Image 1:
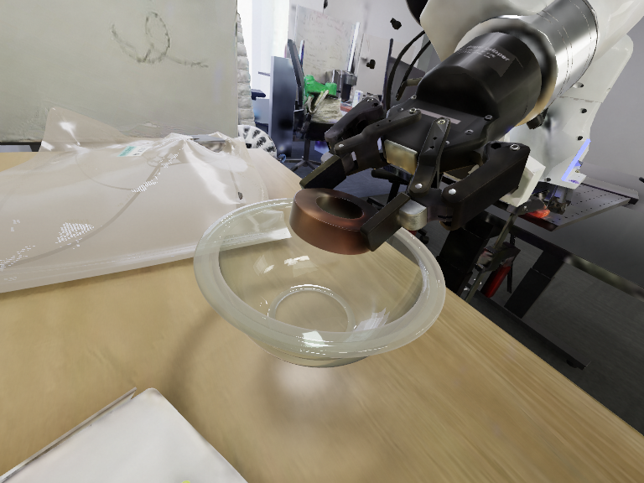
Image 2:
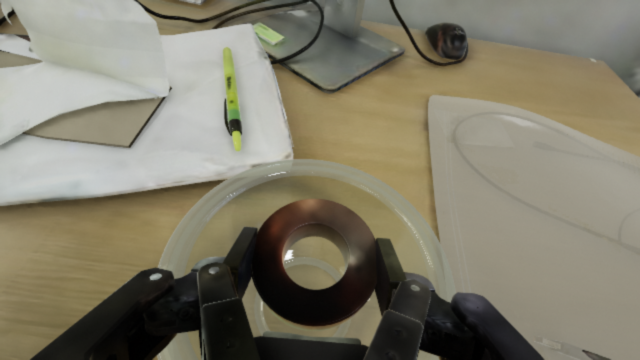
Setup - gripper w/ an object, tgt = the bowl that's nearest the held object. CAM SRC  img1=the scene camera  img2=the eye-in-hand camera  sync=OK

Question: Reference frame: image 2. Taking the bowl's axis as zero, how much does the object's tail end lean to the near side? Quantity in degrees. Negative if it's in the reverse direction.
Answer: 6
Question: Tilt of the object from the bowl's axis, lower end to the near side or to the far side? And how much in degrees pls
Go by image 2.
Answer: 6° to the far side
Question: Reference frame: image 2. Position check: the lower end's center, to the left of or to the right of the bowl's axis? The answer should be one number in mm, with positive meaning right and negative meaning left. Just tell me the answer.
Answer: 1.6
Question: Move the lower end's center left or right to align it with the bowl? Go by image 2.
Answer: left
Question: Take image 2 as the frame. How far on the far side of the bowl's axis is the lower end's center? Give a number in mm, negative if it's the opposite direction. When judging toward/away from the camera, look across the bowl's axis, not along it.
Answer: -6.2
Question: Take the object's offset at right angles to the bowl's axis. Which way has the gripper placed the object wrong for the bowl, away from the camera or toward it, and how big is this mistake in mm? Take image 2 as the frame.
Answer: Toward the camera, 6.2 mm.
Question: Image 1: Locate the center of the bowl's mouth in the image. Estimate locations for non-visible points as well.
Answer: [324, 246]
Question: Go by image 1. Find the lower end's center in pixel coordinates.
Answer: [332, 229]
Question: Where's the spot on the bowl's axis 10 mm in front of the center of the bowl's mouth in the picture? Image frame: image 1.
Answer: [326, 235]
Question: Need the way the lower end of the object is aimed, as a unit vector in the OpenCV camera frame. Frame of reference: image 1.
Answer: [-0.24, 0.83, 0.49]
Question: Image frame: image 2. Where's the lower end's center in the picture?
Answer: [314, 265]
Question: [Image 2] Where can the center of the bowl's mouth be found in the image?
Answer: [311, 264]
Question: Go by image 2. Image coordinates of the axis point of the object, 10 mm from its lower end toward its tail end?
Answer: [315, 260]
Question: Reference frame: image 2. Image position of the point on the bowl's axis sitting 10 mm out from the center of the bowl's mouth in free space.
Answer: [313, 257]
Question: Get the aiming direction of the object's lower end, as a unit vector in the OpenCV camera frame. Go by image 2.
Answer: [-0.06, 0.55, 0.83]
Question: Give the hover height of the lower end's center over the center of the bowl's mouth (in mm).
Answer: 13.3
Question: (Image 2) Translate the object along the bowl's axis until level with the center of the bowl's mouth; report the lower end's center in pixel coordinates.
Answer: [312, 274]
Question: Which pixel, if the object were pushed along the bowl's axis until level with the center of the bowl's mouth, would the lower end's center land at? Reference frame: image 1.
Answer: [330, 244]
